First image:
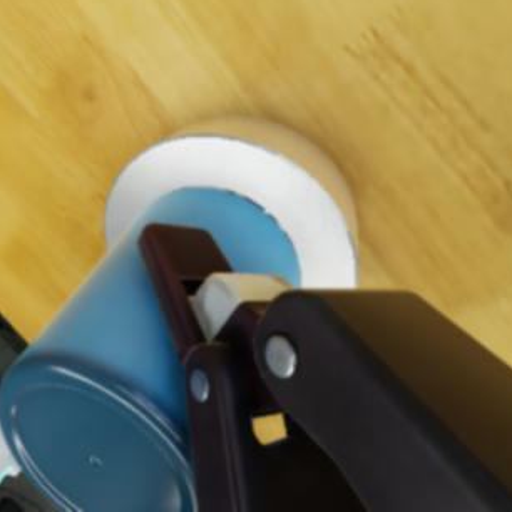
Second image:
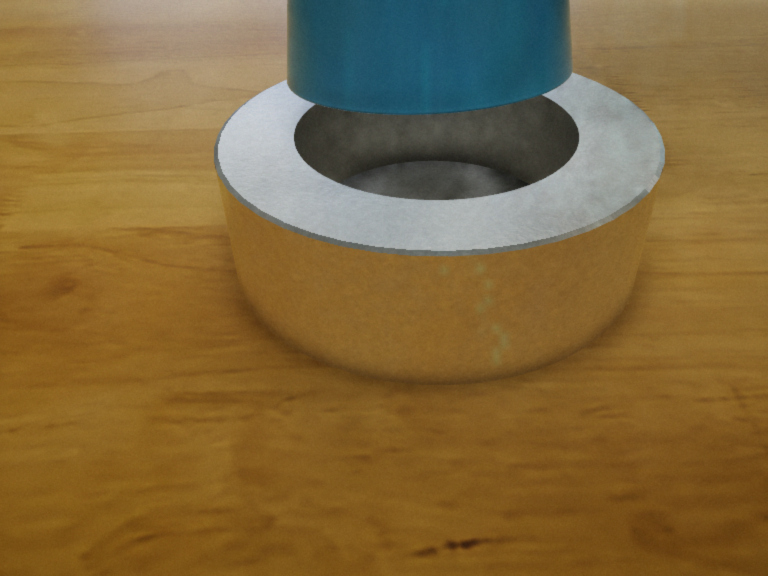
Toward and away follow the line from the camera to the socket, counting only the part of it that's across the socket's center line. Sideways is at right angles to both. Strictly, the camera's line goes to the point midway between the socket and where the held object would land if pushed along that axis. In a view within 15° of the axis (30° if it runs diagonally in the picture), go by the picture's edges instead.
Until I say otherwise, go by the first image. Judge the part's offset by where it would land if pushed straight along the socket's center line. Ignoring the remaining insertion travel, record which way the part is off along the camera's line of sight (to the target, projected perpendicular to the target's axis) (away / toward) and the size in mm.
Toward, 5.6 mm
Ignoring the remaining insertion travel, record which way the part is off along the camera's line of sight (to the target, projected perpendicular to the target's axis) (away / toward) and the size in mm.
Toward, 5.6 mm
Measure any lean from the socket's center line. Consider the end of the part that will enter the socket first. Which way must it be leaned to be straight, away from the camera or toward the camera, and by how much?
Toward the camera, 6.3°
